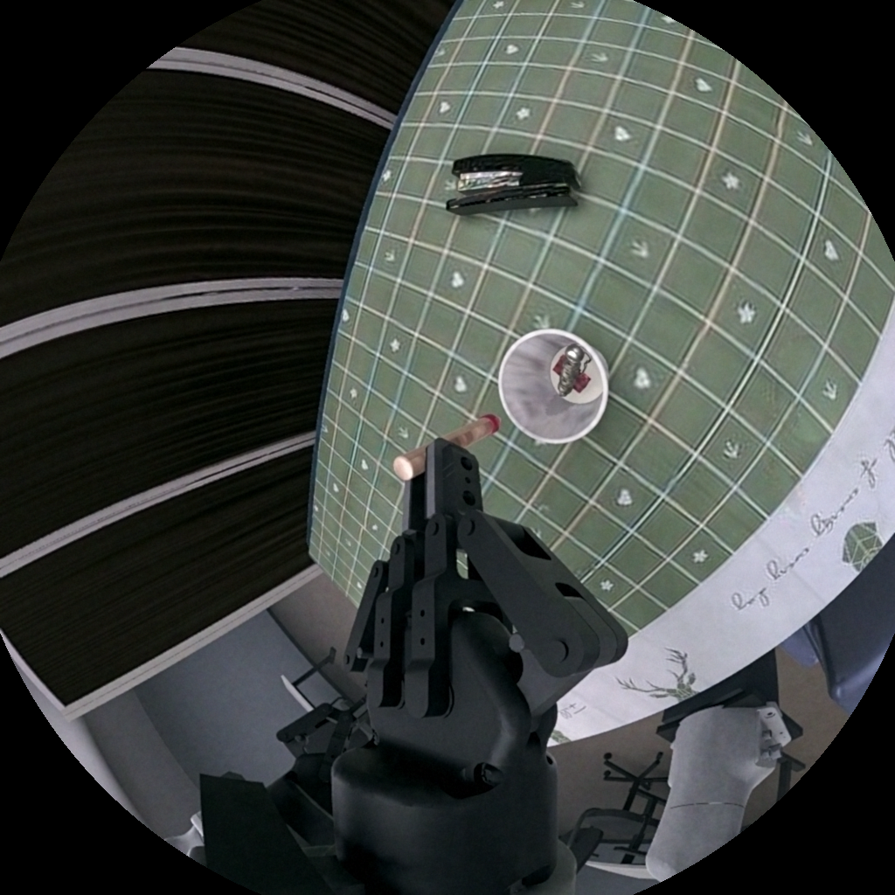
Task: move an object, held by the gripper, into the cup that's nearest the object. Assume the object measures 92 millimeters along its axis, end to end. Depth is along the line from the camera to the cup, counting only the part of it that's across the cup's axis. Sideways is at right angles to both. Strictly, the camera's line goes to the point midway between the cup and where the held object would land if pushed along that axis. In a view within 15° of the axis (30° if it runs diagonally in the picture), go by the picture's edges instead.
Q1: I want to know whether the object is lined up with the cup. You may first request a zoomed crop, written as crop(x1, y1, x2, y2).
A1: crop(430, 250, 680, 500)
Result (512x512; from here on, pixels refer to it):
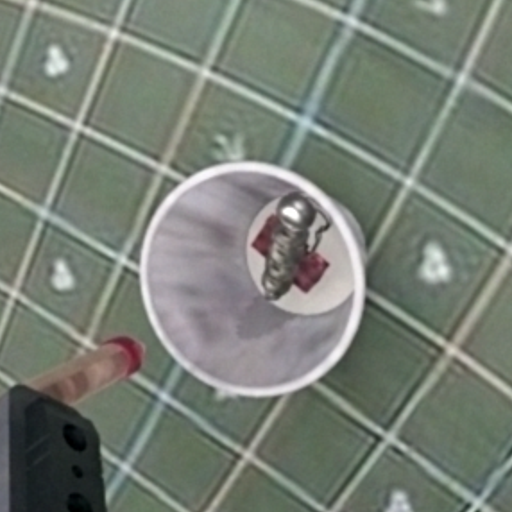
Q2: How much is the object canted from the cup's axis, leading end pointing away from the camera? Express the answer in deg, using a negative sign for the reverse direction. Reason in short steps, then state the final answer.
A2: If it were straight, the object would be seen about 30° from end-on
It's seen about 29° from end-on
Its rear end leans 30 - 29 = 1° closer to the camera, so its leading end points farther from the camera
=> +1
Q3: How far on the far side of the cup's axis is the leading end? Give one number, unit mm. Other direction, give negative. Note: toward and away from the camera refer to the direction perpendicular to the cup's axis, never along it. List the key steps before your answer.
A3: Leading end at (143, 345), cup at (245, 282)
Gap along the axis ≈ 17.2 mm
Pushed straight in, it lands at (166, 333)
Its miss has a component of 93.5 px farther from the camera
Scale that way ≈ 2.85 px/mm
Offset = 93.5 / 2.85 = 32.8 mm
=> +32.8
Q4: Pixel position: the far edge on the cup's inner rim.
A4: (159, 326)
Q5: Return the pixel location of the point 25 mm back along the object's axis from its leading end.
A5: (104, 365)
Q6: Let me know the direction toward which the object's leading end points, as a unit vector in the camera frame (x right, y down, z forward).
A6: [0.57, -0.29, 0.77]
